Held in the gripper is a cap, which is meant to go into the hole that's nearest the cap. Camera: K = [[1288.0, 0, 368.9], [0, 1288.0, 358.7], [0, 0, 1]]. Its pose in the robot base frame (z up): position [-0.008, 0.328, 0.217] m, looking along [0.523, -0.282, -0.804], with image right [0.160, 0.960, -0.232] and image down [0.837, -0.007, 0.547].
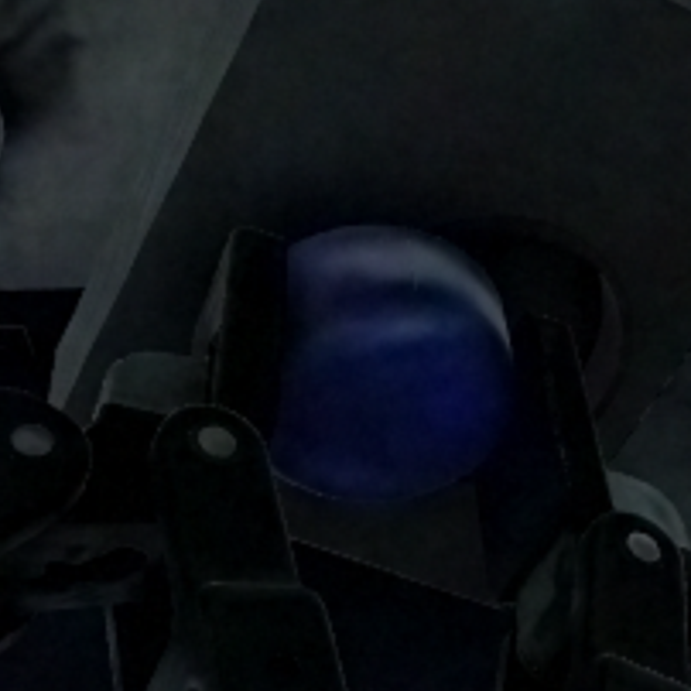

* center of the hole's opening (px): x=480, y=357
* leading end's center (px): x=369, y=332
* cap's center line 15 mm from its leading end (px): x=371, y=404
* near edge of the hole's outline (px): x=442, y=234
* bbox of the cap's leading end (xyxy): [235, 223, 503, 427]
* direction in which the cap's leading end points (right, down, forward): [-0.02, -0.66, 0.75]
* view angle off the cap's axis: 41°
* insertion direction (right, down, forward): [-0.13, -0.51, 0.85]
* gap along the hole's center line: 6.7 mm
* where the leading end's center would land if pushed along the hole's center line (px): x=363, y=310
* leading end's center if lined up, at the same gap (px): x=489, y=380

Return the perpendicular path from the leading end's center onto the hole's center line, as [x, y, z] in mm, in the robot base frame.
[12.3, 15.1, -5.8]

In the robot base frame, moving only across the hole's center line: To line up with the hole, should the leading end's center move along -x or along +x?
+x

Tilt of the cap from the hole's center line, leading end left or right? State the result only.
right

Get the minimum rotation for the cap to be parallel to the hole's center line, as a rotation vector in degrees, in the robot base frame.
[-8, -9, 3]

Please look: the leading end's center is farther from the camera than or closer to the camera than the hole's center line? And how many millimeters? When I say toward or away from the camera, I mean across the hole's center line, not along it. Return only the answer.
closer, 14.4 mm

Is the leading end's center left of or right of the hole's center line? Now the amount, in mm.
left, 14.4 mm

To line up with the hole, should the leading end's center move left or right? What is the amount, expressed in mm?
right, 14.4 mm

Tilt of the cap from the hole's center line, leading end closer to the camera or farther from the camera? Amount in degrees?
closer, 9°

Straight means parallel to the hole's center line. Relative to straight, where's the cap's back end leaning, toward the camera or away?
It's leaning away from the camera.
